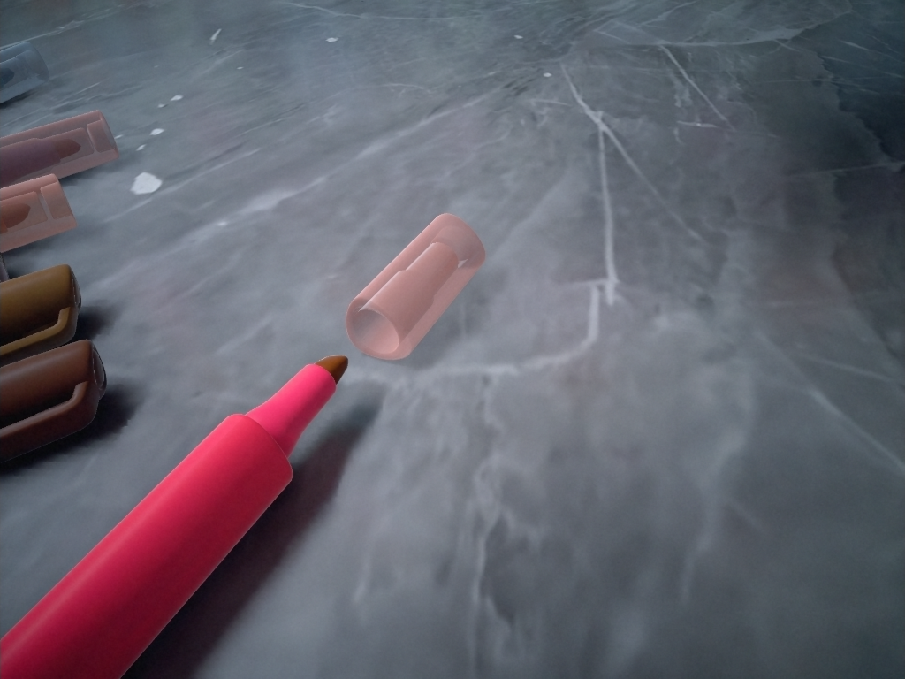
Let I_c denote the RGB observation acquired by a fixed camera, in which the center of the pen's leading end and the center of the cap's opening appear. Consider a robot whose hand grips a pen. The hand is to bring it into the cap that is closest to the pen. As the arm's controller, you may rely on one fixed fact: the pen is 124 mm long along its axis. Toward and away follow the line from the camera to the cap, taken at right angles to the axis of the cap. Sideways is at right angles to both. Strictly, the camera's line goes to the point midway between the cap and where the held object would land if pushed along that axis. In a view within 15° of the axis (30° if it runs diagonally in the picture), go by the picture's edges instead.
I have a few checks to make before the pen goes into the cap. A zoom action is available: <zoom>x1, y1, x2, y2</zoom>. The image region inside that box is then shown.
<zoom>250, 240, 490, 480</zoom>
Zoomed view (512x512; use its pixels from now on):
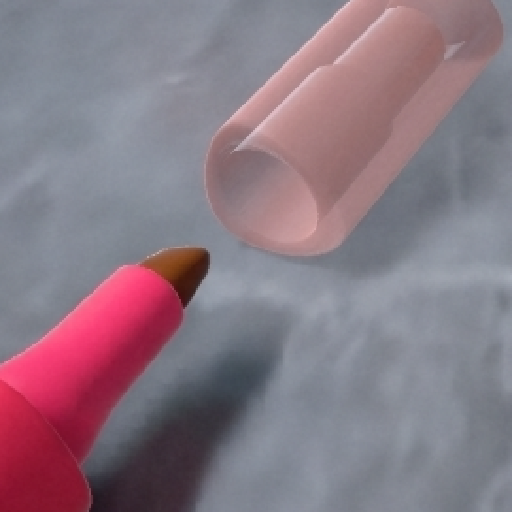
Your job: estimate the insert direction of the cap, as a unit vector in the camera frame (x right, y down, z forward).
[0.47, -0.59, 0.66]
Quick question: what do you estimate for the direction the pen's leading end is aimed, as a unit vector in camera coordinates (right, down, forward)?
[0.47, -0.58, 0.66]
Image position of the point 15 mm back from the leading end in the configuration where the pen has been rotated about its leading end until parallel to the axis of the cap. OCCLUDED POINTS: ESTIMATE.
[102, 356]
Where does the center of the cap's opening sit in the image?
[267, 197]
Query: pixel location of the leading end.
[201, 249]
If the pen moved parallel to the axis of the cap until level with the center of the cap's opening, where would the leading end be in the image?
[265, 179]
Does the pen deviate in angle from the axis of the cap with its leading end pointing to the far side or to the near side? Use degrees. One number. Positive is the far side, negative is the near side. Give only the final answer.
0
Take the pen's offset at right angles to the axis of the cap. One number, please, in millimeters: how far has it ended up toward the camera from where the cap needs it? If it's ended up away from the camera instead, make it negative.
+1.7 mm
